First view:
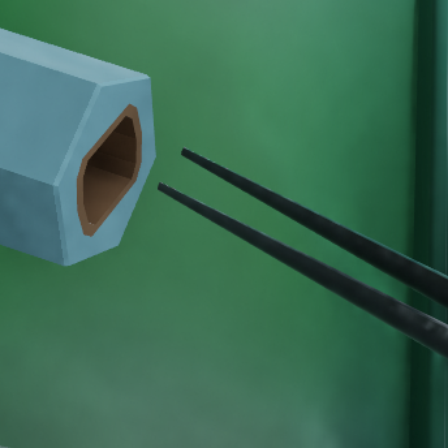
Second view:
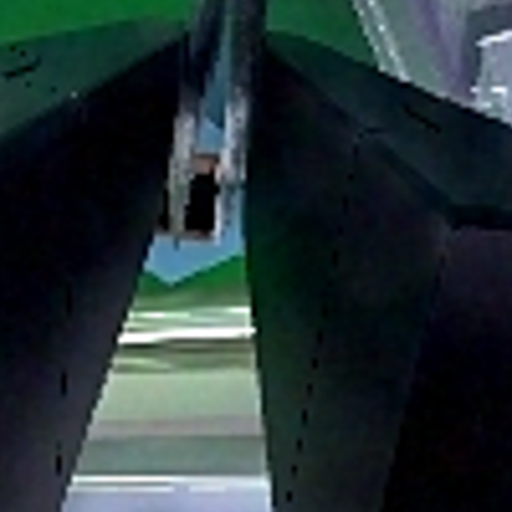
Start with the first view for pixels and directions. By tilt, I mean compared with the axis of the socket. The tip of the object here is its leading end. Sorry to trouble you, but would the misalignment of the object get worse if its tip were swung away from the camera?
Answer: No

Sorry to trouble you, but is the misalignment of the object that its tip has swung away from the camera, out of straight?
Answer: No

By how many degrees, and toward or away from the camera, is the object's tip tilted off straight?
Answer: 11 degrees, toward the camera.

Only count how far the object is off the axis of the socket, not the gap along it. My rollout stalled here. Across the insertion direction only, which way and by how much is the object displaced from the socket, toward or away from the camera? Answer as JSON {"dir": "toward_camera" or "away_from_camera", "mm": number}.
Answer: {"dir": "toward_camera", "mm": 7.6}

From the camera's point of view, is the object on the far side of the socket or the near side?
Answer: The near side

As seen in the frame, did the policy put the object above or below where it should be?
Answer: Above

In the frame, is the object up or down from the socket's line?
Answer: It's up from the line in the frame.

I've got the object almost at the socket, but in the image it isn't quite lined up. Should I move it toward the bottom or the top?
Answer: bottom

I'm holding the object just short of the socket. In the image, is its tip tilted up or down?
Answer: Up
